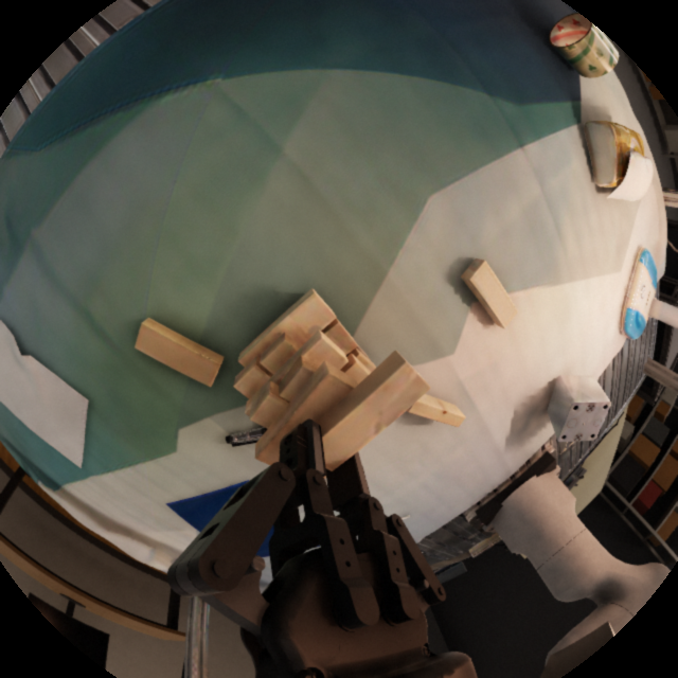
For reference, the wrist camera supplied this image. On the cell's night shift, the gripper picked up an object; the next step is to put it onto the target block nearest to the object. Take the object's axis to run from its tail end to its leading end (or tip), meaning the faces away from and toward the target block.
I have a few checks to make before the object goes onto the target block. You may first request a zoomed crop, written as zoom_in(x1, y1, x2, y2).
zoom_in(250, 210, 570, 530)
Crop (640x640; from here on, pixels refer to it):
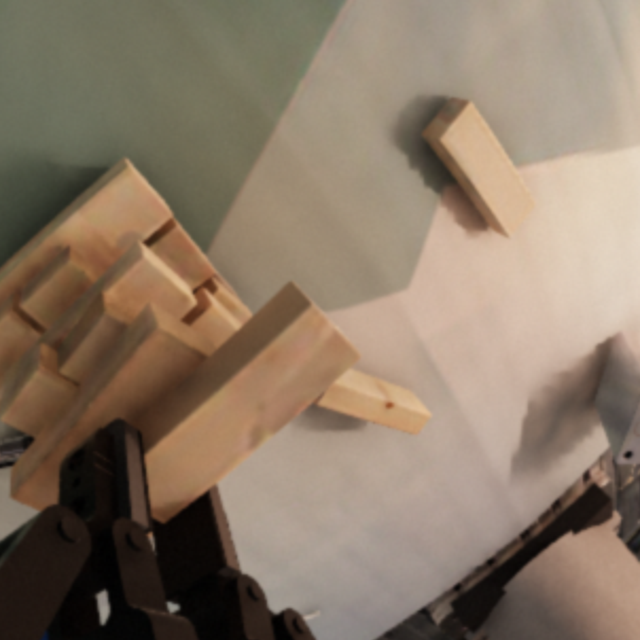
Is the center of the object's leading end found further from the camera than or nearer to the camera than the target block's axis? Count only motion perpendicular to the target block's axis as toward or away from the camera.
Nearer
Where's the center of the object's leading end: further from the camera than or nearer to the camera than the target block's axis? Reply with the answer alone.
Nearer
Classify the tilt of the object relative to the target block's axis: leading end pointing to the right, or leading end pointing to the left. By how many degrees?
0 deg
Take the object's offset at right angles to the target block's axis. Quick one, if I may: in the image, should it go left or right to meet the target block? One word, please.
left
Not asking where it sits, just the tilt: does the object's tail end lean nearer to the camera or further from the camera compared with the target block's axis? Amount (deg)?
0 deg
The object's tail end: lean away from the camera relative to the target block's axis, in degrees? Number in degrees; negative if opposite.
0
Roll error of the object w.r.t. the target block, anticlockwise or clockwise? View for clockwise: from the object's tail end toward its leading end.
Clockwise
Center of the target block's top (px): (184, 475)
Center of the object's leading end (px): (217, 396)
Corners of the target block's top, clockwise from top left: (75, 525), (245, 373), (298, 414), (134, 552)
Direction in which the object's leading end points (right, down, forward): [-0.19, -0.37, 0.91]
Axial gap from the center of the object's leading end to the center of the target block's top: 1.0 mm
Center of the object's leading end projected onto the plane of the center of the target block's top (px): (217, 394)
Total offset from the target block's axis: 31.5 mm
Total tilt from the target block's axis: 1 deg
